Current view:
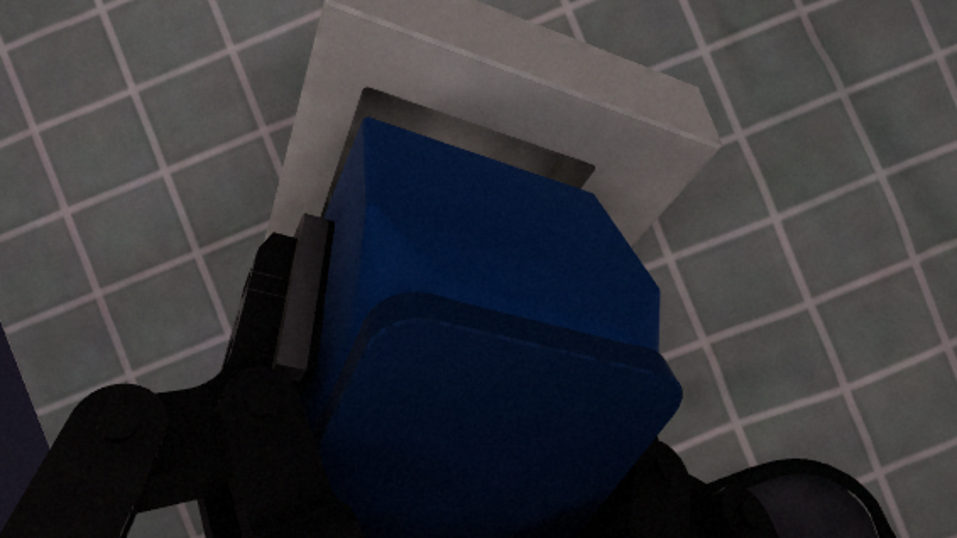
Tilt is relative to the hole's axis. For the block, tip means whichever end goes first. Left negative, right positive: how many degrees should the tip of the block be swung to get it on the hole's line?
10.6°

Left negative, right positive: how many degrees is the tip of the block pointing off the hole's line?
-10.6°

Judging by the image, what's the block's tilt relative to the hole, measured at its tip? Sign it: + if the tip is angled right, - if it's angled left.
-10.6°

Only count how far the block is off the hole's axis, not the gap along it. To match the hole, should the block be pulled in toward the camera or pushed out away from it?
Pushed out

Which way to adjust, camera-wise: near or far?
Far.

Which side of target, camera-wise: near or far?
Near.

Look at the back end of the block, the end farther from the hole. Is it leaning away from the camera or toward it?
Toward it

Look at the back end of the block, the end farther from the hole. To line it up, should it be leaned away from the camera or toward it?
Away

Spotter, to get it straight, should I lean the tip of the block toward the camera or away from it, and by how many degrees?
Toward the camera, 14.3°

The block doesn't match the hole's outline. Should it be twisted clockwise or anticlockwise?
anticlockwise
